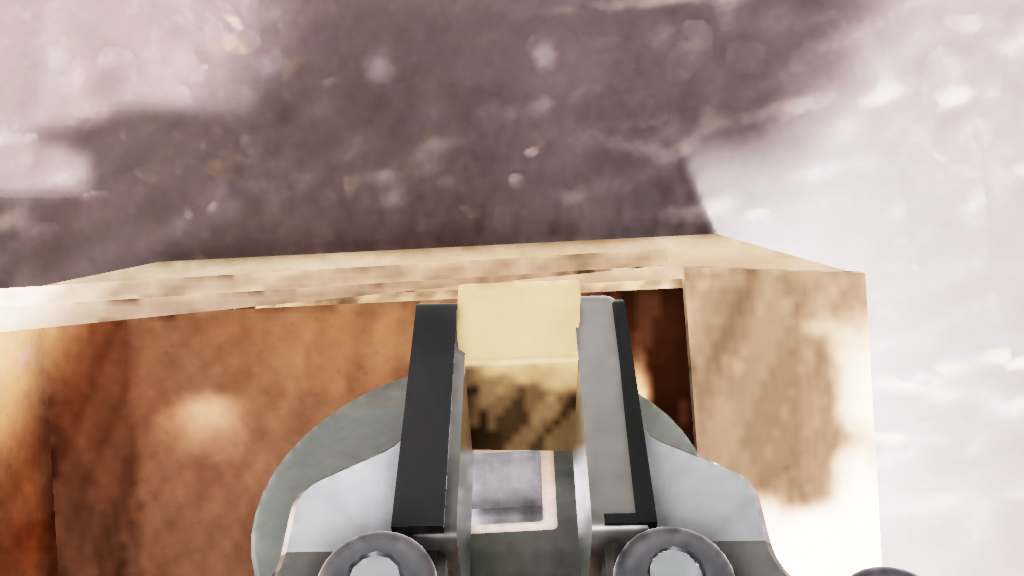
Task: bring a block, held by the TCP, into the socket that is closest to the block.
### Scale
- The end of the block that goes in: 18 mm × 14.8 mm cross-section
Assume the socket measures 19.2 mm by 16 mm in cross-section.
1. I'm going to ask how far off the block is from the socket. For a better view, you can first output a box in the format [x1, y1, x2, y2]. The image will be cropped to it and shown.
[330, 226, 680, 576]
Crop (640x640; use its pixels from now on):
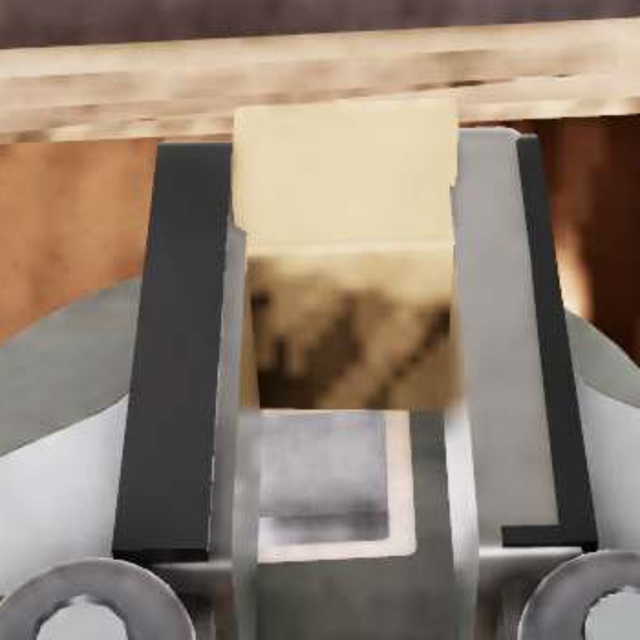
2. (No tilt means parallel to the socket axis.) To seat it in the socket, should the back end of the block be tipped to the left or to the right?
left
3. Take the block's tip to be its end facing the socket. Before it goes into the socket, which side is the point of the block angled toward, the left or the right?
It's angled toward the left.
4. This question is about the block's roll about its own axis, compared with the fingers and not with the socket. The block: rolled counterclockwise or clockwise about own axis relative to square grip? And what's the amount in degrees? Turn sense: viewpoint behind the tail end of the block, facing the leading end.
Clockwise, 1 degree
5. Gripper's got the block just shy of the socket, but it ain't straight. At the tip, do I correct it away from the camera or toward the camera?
Toward
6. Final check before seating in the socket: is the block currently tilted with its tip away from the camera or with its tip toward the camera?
It is tilted with its tip 16° away from the camera.
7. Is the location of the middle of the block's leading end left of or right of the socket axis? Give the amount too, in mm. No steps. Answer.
Right, 8 mm
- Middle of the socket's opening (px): x=274, y=477
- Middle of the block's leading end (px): x=352, y=336
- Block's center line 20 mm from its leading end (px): x=359, y=166
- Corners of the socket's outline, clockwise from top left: x=171, y=421, x=385, y=409, x=389, y=540, x=152, y=552
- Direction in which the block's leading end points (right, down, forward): [-0.01, 0.71, 0.71]
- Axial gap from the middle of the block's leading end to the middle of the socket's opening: 14 mm
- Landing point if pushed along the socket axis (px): x=364, y=468
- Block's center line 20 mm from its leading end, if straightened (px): x=333, y=121
